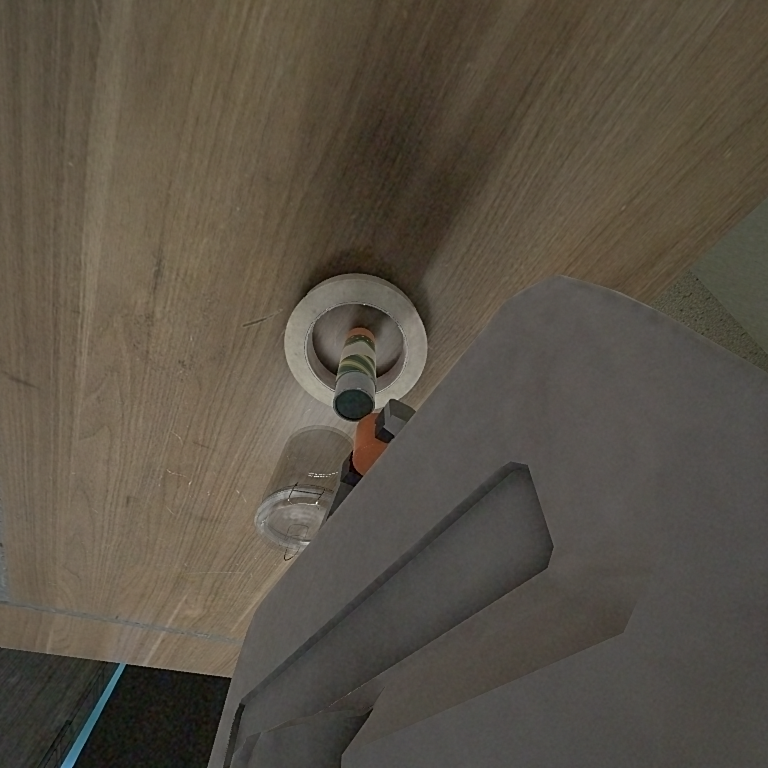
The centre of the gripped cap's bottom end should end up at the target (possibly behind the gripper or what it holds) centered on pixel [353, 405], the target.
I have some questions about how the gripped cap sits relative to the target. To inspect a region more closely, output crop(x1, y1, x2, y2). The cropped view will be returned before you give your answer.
crop(290, 320, 430, 460)
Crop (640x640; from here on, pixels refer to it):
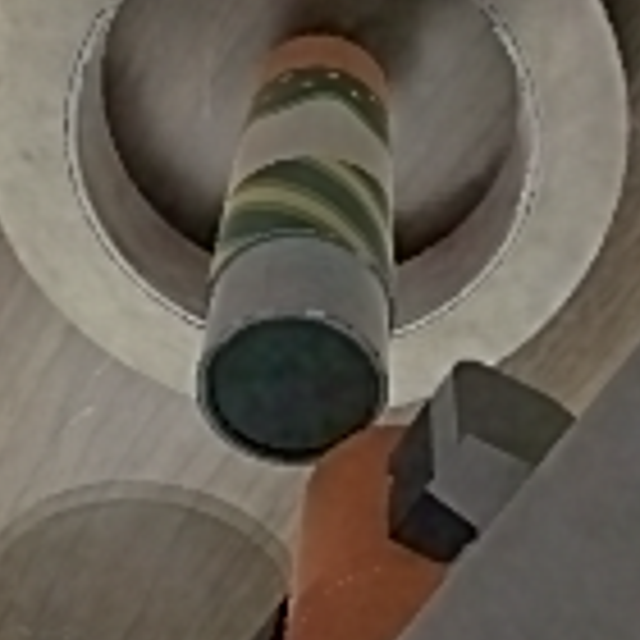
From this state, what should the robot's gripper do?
Tilt the gripped cap's tail end 2 degrees right, pivoting on its leading end. Move the gripped cap 14.9 mm left and 12.6 mm towards the camera. Then guide it straight on.
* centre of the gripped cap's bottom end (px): (407, 509)
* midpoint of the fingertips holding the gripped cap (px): (394, 534)
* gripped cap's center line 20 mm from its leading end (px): (405, 621)
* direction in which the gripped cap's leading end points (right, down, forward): [0.00, -0.48, 0.88]
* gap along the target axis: 7.4 mm
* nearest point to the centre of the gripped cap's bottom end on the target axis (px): (288, 427)
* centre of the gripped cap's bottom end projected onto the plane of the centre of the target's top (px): (406, 472)
